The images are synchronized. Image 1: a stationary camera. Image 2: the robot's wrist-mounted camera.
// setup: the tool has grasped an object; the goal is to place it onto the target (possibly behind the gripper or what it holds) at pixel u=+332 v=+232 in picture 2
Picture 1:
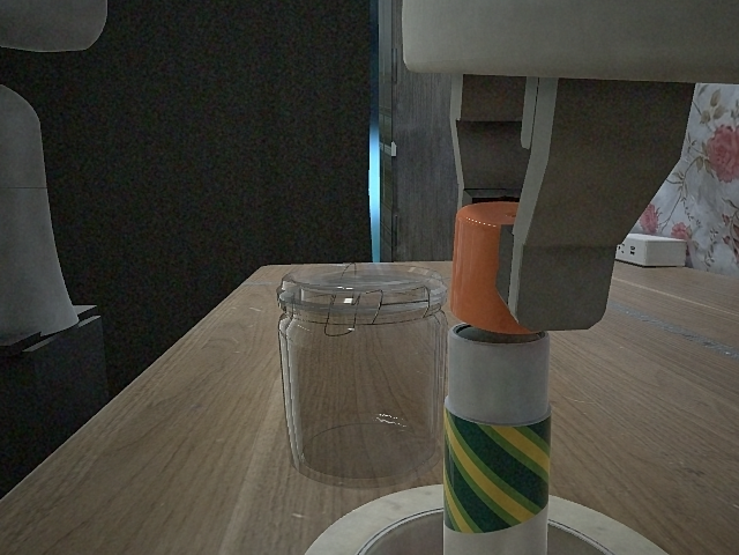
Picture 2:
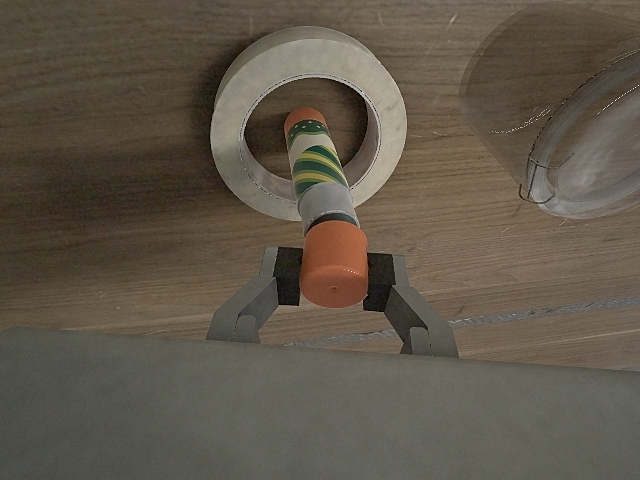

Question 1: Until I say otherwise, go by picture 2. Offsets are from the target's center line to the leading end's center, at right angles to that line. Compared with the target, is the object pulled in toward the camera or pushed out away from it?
Pushed out
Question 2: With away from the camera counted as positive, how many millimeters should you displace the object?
-1.6 mm
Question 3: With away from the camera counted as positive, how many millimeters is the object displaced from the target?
1.6 mm
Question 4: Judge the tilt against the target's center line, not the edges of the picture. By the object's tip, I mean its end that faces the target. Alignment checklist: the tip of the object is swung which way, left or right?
right
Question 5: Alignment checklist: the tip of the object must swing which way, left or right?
left
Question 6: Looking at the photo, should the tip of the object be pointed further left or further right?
It should be pointed further left.
